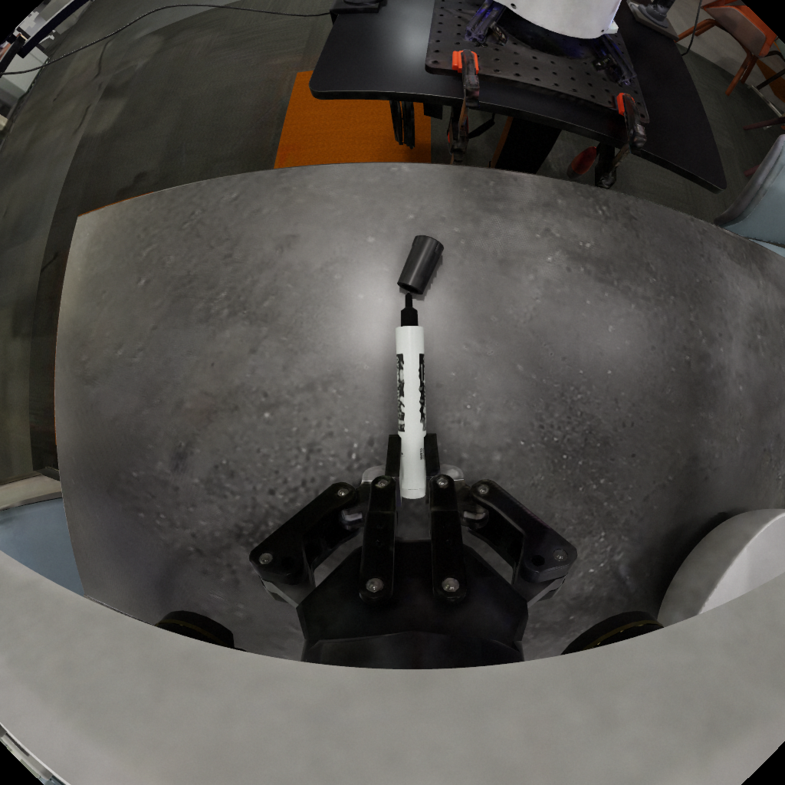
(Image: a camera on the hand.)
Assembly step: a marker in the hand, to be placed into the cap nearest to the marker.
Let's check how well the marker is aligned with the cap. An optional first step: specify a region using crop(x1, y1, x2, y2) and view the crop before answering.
crop(330, 250, 430, 350)
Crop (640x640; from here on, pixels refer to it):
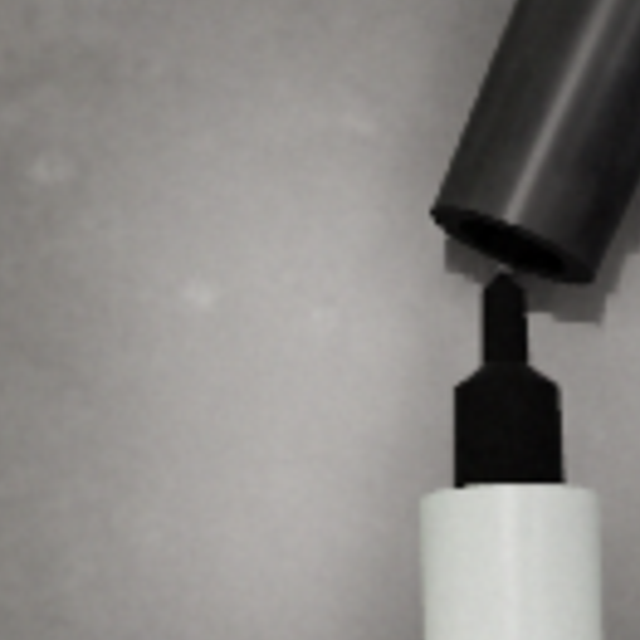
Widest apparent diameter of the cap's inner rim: 116 px
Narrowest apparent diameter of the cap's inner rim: 27 px
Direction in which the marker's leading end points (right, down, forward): [-0.02, -1.00, -0.03]
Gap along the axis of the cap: 2.8 mm
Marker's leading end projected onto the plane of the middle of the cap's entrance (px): (514, 241)
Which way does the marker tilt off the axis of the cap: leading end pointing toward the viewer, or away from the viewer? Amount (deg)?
Away, 3 degrees
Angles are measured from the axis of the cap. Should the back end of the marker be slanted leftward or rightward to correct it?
It should be slanted leftward.
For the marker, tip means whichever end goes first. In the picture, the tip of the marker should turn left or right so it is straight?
right
